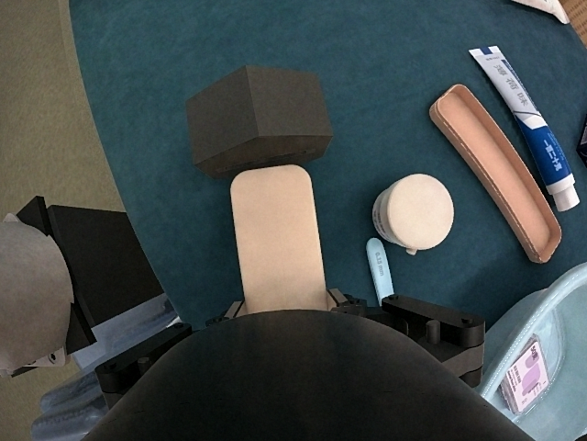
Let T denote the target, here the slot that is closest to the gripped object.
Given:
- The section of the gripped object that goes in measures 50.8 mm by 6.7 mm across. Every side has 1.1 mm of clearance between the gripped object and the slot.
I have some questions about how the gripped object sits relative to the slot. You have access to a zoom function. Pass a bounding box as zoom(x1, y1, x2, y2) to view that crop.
zoom(150, 100, 420, 370)
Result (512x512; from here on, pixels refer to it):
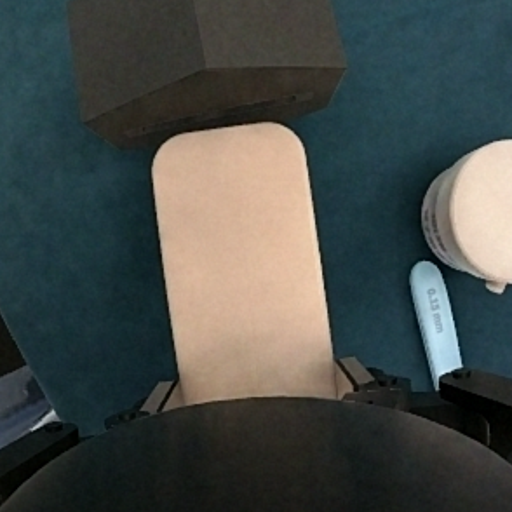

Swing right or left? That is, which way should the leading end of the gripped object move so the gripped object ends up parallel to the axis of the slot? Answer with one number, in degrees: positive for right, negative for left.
-4

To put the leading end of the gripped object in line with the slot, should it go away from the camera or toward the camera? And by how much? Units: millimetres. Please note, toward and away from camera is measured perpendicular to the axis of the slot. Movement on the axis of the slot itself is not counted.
Unclear from this view: somewhere between 6.0 mm toward and 4.0 mm away. I'd look again from closer, or from another side.

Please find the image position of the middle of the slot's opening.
[219, 113]

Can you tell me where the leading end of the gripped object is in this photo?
[223, 128]

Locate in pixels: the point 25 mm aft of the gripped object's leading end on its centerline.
[233, 202]

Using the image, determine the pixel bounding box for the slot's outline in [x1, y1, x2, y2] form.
[140, 94, 296, 133]

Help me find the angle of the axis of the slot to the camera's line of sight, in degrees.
76

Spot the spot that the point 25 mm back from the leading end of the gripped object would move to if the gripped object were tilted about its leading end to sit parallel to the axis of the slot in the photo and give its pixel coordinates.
[238, 201]

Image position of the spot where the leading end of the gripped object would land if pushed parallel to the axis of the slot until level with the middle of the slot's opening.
[220, 111]

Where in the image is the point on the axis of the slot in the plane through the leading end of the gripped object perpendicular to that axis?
[222, 130]
